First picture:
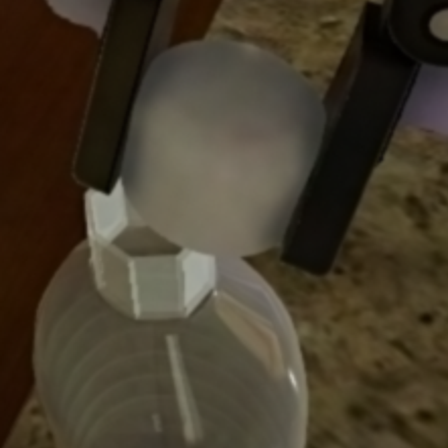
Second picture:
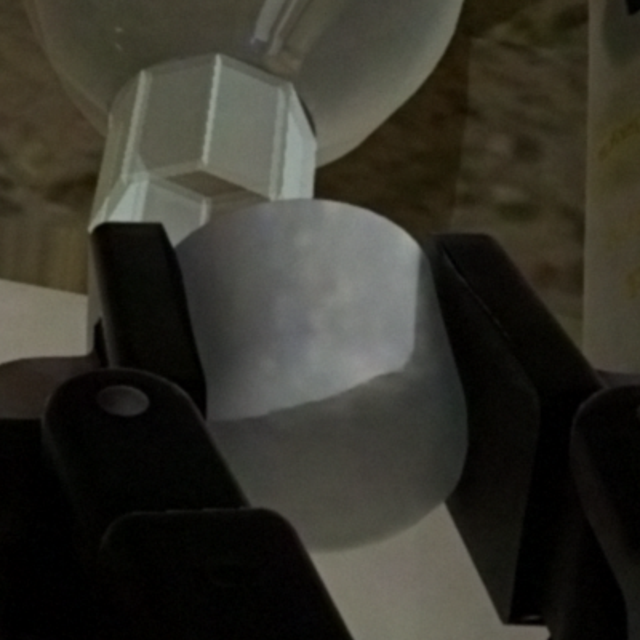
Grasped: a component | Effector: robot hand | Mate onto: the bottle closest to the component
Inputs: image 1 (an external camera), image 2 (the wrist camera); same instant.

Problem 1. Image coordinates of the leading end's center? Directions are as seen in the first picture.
[206, 181]

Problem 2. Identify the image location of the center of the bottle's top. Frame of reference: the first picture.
[146, 209]

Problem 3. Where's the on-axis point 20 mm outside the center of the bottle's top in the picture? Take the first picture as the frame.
[138, 136]

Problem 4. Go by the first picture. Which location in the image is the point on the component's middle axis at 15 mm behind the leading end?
[224, 123]

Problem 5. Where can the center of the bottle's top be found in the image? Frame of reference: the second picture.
[196, 241]

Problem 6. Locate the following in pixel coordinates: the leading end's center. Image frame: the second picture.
[289, 302]

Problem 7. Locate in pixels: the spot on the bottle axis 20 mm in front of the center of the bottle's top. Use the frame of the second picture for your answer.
[176, 381]

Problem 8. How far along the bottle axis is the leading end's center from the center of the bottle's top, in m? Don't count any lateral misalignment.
0.0095 m

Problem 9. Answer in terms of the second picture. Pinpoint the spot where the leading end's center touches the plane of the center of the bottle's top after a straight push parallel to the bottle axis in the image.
[294, 238]

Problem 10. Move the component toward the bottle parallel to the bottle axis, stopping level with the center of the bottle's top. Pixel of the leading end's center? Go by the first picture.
[207, 215]

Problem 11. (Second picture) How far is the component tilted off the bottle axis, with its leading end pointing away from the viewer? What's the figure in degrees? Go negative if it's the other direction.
+2

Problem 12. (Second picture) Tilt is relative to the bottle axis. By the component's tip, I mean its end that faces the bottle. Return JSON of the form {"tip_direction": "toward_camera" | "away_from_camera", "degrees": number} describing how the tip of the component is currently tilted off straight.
{"tip_direction": "away_from_camera", "degrees": 2}

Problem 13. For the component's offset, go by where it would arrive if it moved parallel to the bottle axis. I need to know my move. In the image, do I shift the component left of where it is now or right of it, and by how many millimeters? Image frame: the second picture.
Left of it, 10.1 mm

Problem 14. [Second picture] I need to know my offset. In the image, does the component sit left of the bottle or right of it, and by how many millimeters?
Right of it, 10.1 mm

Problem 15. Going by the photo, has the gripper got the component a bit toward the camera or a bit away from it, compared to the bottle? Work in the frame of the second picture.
A bit toward the camera, 2.2 mm.

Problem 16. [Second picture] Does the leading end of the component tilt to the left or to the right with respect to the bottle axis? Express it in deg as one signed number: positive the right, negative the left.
-11

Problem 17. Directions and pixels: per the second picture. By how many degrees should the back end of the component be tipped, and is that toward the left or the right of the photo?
11°, toward the left.

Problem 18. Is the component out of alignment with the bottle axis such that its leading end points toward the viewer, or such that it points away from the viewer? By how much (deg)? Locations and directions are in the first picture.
1° away

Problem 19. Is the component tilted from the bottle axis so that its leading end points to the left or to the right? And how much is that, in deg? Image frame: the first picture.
11° left

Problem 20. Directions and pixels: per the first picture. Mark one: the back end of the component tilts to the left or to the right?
right

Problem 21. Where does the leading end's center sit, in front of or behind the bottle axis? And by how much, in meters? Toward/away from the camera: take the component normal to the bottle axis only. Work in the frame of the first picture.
0.0009 m in front

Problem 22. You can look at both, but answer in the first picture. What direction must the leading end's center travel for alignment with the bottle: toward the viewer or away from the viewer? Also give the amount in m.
0.0009 m away
